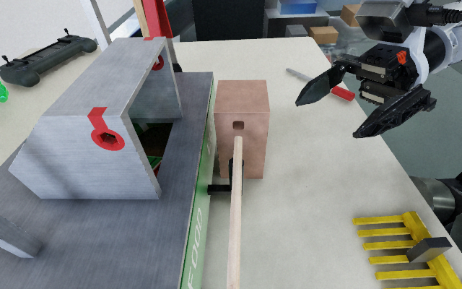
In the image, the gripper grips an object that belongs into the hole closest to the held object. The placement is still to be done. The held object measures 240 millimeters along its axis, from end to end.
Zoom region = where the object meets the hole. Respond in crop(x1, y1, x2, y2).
crop(190, 80, 290, 180)
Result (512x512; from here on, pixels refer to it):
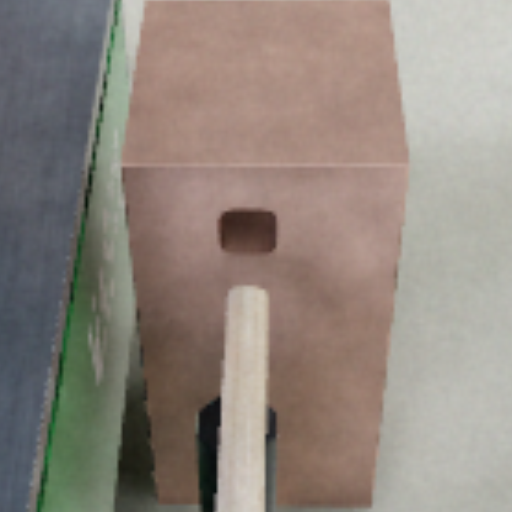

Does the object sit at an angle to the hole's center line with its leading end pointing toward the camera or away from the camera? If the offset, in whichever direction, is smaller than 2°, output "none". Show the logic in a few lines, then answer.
If it were straight, the object would be seen about 44° from end-on
It's seen about 39° from end-on
Its back end leans 44 - 39 = 5° toward the camera, so its leading end points away from the camera
So: away
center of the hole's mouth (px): [248, 232]
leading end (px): [247, 301]
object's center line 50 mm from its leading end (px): [240, 494]
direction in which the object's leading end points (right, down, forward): [0.05, -0.64, 0.77]
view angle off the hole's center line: 41°
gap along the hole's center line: 22.3 mm
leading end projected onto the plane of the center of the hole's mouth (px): [249, 226]
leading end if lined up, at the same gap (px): [246, 307]
